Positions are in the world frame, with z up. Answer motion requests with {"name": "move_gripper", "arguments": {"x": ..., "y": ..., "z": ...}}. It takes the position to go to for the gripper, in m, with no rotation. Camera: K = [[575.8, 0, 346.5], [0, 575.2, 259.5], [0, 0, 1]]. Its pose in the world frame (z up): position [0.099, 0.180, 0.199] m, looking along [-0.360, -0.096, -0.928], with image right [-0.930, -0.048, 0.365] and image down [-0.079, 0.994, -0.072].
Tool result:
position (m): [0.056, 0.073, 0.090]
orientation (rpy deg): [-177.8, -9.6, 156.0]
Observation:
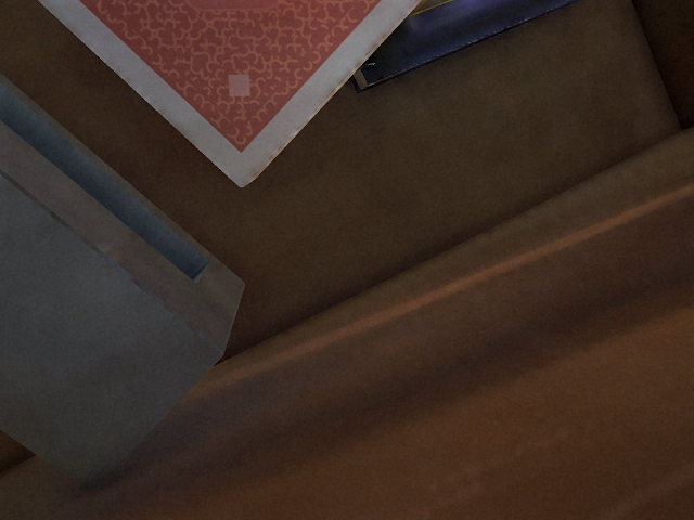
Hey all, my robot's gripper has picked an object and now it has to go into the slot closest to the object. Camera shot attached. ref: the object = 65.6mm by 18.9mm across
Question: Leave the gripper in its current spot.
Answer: {"name": "move_gripper", "arguments": {"x": 0.056, "y": 0.073, "z": 0.090}}

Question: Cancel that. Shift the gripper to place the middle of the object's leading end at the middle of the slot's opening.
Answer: {"name": "move_gripper", "arguments": {"x": 0.064, "y": 0.093, "z": 0.076}}
